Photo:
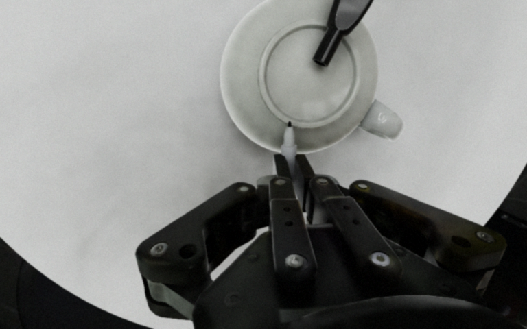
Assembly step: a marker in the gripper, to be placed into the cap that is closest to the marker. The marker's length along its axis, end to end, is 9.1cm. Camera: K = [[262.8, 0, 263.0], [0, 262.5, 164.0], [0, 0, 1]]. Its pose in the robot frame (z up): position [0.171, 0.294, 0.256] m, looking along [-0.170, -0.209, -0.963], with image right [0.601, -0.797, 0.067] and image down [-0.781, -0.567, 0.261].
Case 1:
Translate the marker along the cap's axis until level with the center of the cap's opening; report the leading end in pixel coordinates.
x=318, y=64

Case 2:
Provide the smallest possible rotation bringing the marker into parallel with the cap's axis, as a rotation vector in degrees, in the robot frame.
[0, 1, -27]

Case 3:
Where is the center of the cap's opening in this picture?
x=319, y=63

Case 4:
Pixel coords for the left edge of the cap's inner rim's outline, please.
x=313, y=60

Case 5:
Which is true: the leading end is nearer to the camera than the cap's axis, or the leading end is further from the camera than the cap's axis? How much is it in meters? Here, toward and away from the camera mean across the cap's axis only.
Hard to tell from this view: probably between 0.0030 m nearer and 0.0080 m further. I'd look again from closer, or from another side.

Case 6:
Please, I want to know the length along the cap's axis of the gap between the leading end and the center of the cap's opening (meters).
0.0367

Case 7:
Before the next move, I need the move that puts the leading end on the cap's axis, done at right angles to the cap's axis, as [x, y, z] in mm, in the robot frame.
[-0.2, 0.7, 4.4]

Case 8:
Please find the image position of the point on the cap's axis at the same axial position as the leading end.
x=289, y=120

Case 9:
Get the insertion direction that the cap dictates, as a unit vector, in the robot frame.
[0.98, 0.18, 0.01]

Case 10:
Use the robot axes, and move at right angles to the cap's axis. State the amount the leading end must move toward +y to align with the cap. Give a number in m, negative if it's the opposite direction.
0.0007

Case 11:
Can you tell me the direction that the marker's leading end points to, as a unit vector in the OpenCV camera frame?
[0.00, -0.96, -0.29]

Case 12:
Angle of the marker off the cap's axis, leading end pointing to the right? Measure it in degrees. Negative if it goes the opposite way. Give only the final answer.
-26

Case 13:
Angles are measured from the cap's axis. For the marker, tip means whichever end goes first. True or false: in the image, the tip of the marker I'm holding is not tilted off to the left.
False

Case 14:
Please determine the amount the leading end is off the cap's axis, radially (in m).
0.0044
